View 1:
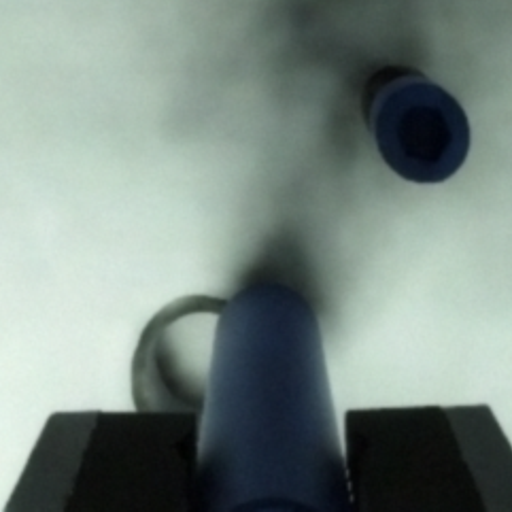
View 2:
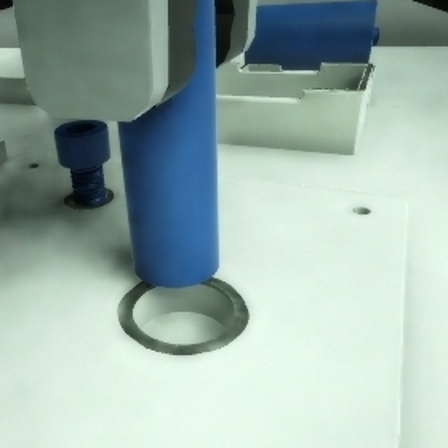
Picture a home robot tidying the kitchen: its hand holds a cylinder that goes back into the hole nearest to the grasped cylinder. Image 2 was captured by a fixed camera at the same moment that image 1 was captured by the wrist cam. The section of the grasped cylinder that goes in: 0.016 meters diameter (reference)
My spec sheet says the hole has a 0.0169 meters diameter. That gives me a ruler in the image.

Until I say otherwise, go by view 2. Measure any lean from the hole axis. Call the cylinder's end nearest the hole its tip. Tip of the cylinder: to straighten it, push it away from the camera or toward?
Away
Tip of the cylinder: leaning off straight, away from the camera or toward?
Toward
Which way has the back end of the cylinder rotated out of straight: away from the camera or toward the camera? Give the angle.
Away from the camera, 2.5°
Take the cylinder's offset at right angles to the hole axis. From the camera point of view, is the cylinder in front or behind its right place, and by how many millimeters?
Behind, 11 mm
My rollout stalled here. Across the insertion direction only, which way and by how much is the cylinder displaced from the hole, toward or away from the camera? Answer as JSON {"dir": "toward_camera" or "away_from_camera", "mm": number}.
{"dir": "away_from_camera", "mm": 11}
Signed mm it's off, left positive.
1 mm
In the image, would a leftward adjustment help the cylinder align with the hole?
No
